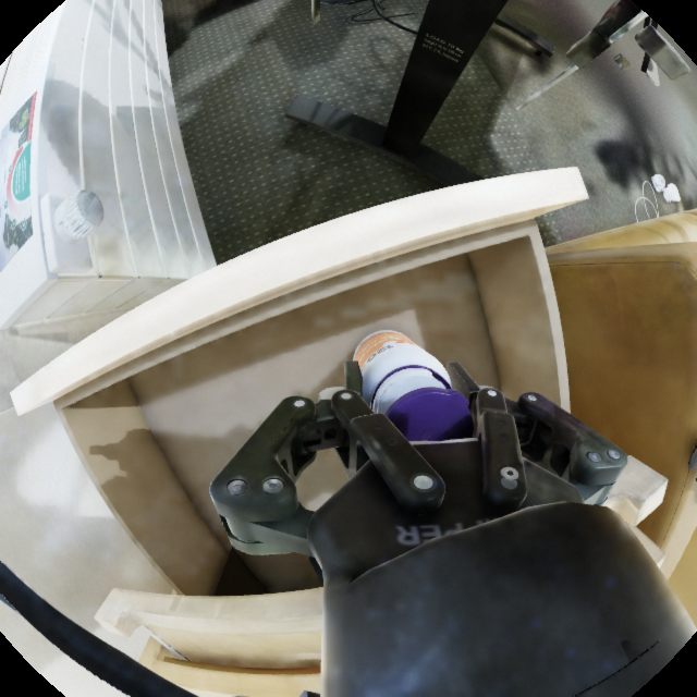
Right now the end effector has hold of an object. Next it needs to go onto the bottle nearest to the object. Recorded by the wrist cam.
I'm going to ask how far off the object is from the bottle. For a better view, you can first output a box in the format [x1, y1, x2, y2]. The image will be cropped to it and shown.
[350, 350, 520, 520]
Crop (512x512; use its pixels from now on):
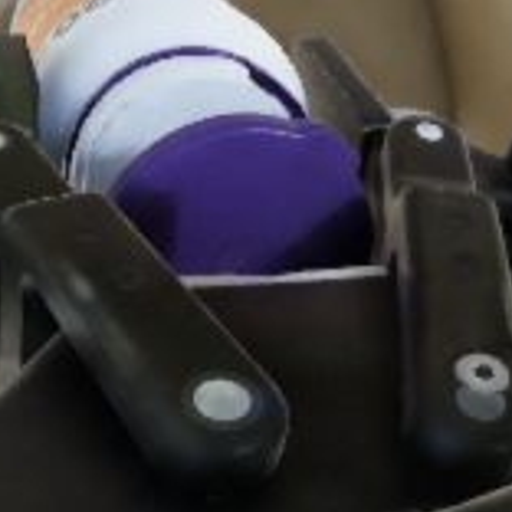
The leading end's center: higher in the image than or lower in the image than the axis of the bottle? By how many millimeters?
0.5 mm lower
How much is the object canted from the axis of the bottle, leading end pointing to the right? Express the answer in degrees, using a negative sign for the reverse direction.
-1
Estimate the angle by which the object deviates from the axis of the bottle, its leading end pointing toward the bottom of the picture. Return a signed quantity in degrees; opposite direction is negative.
0
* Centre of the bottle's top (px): x=199, y=189
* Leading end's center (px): x=232, y=248
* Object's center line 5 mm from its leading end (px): x=242, y=264
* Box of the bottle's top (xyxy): [85, 77, 306, 290]
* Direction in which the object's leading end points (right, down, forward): [-0.04, -0.17, 0.98]
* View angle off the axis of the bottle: 26°
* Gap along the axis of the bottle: 19.7 mm
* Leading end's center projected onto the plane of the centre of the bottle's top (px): x=198, y=192
